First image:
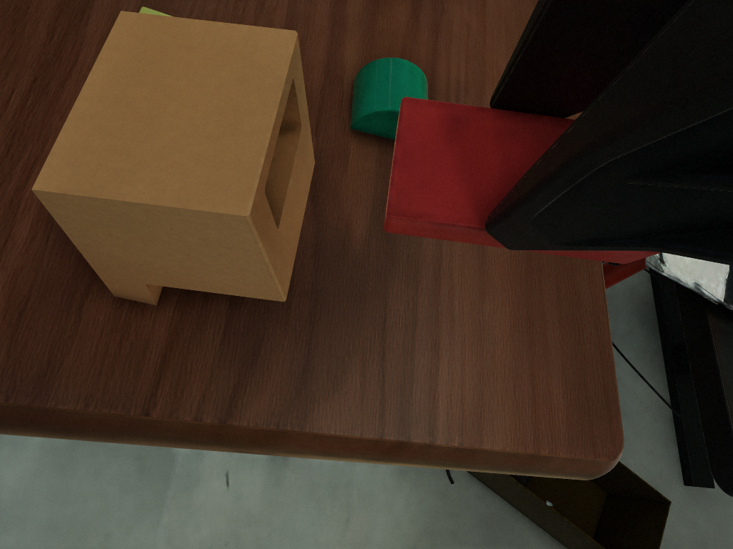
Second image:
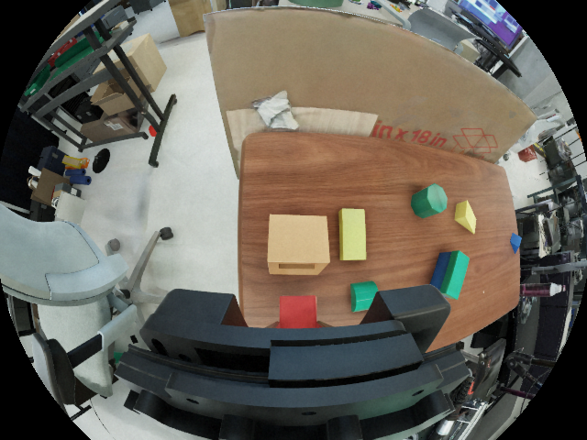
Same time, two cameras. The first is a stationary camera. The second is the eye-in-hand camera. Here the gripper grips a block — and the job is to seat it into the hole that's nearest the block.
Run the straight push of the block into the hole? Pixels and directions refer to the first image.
No. Roll the block 13 deg clockwise, as seen from its back end. Then slide it straight in.
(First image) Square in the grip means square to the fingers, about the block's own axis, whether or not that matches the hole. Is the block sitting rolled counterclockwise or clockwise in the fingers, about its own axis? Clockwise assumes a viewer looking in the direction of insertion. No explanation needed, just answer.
Counterclockwise
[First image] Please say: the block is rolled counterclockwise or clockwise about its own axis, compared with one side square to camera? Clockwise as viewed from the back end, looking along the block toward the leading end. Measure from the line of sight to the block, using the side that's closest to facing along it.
Clockwise
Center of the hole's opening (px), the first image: (285, 154)
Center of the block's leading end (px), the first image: (391, 166)
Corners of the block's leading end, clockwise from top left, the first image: (401, 93), (386, 215), (381, 233), (395, 125)
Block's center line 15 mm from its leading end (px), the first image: (454, 175)
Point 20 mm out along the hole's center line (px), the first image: (369, 164)
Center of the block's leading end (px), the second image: (298, 296)
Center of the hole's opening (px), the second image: (297, 266)
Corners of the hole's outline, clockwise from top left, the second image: (278, 263), (318, 264), (314, 268), (278, 268)
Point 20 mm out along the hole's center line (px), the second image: (297, 290)
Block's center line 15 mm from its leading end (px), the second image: (298, 314)
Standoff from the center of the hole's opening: 25.0 mm
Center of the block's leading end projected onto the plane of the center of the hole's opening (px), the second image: (298, 266)
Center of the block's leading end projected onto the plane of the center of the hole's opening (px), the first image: (286, 153)
